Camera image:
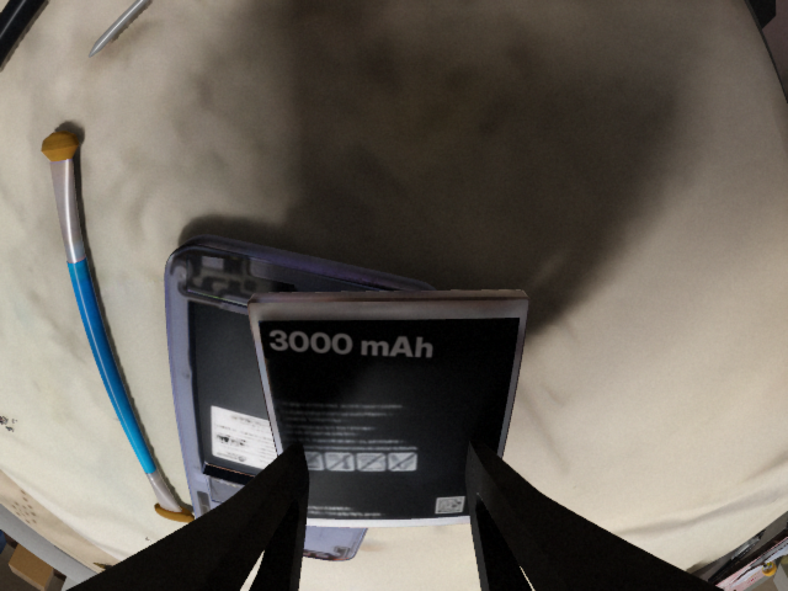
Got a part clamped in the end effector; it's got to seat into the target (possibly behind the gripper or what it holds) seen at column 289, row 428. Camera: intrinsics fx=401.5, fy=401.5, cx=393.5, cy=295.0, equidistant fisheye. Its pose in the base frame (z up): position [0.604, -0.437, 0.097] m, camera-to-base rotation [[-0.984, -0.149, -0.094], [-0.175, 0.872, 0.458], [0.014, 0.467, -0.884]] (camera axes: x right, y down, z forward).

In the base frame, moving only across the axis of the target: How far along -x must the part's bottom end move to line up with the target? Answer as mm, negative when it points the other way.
-29
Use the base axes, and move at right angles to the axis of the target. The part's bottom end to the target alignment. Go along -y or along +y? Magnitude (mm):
19 mm +y
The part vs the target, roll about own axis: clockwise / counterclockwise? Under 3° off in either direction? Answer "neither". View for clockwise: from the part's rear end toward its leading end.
counterclockwise
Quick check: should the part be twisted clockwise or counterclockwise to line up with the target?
clockwise
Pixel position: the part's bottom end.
(390, 428)
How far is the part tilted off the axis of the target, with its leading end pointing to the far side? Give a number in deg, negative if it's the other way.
+6
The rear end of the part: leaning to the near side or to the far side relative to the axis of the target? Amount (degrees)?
6° to the near side
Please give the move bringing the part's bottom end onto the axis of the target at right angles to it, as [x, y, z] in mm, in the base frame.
[29.2, 19.1, 0.0]
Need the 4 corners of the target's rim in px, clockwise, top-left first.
(186, 299), (427, 352), (365, 509), (200, 473)
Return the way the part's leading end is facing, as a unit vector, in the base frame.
[-0.01, 0.10, -0.99]
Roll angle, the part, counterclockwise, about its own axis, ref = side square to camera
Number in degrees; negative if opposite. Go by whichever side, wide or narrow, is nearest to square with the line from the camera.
0
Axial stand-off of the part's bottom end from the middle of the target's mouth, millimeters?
12 mm
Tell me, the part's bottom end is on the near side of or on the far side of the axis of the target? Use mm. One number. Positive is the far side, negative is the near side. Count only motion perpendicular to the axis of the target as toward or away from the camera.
-19
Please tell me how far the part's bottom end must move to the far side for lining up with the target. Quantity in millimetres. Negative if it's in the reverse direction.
+19
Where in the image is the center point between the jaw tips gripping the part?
(386, 460)
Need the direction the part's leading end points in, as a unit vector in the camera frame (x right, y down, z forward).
[-0.02, -0.37, 0.93]
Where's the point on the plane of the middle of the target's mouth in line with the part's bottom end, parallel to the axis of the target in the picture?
(390, 399)
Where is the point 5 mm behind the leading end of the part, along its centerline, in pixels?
(390, 441)
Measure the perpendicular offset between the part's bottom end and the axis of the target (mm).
35
